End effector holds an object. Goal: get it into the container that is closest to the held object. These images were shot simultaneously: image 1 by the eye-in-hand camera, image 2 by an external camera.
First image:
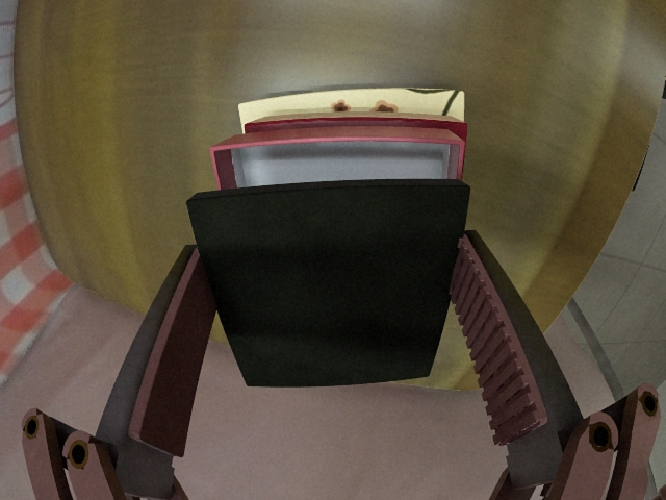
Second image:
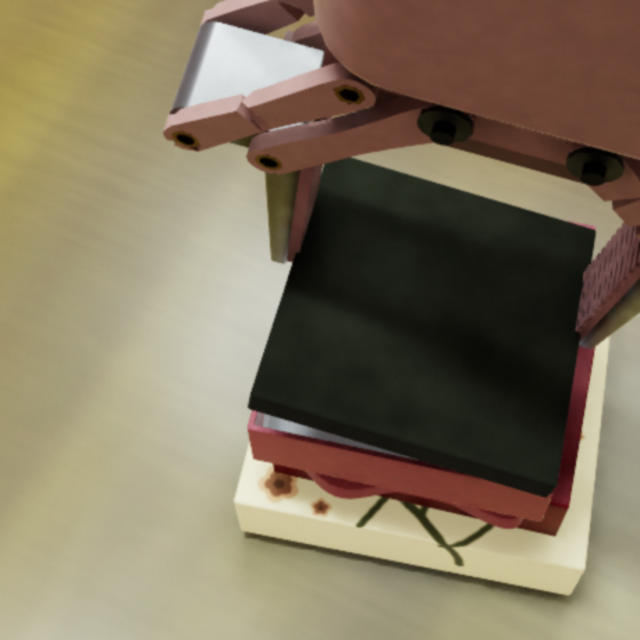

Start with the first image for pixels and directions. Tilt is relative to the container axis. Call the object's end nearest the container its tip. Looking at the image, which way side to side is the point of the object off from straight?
Left

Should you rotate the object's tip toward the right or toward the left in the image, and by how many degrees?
Toward the right, 9°

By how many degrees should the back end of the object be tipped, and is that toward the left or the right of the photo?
9°, toward the left.

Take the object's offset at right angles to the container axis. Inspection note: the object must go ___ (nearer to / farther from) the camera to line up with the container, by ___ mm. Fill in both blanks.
Nearer to, 7.4 mm

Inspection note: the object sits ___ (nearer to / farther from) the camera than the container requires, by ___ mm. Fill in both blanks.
Farther from, 7.4 mm

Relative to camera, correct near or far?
Near

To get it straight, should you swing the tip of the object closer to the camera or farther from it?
closer

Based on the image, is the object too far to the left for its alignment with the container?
No
